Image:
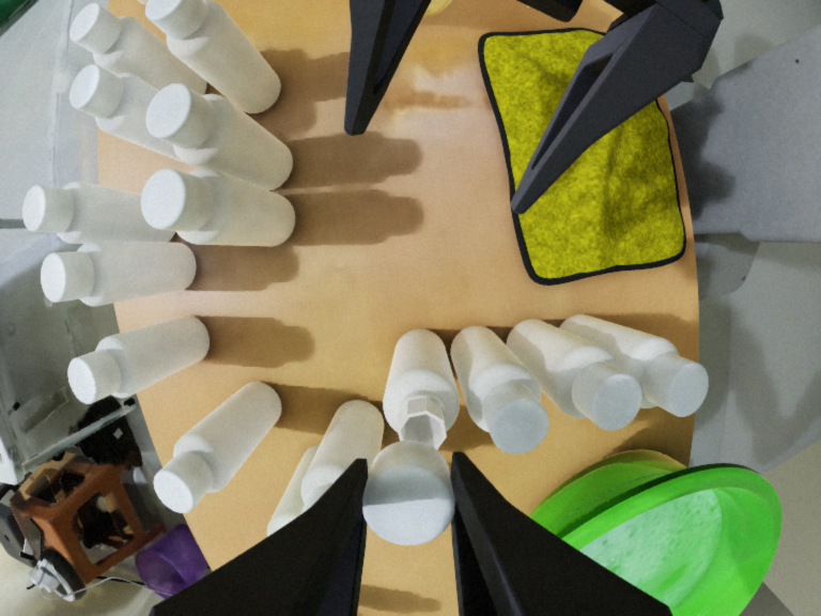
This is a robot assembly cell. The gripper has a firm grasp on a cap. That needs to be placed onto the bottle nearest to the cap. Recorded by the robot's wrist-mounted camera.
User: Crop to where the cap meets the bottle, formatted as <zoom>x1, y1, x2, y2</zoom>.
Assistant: <zoom>280, 360, 520, 600</zoom>
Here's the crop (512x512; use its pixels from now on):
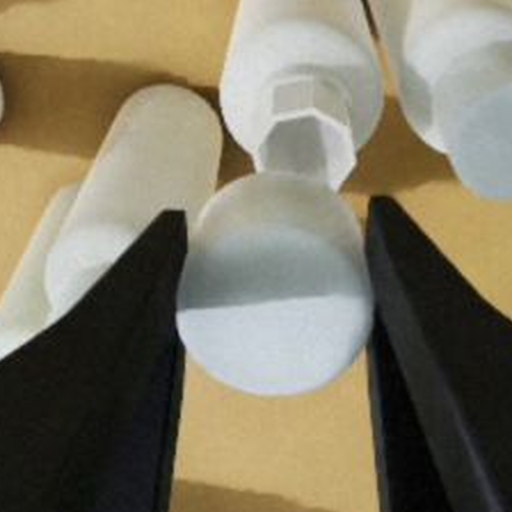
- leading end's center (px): (277, 249)
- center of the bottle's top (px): (303, 155)
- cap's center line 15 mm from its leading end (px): (275, 291)
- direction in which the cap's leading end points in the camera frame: [0.01, 0.04, 1.00]
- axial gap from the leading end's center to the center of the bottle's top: 35.6 mm
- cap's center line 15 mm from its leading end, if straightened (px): (274, 308)
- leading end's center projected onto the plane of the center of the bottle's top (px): (281, 147)
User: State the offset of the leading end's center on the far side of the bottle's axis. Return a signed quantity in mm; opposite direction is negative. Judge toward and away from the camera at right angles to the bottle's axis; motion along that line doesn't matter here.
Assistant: -1.7
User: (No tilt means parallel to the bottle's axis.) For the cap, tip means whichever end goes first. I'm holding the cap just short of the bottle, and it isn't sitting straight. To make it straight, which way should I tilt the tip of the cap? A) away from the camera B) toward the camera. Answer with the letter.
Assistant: B
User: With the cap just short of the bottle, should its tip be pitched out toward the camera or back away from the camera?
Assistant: Out toward the camera
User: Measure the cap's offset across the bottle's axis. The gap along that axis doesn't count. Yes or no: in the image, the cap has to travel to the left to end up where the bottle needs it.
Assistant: No
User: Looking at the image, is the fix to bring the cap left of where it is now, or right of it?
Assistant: The fix is to bring it right.
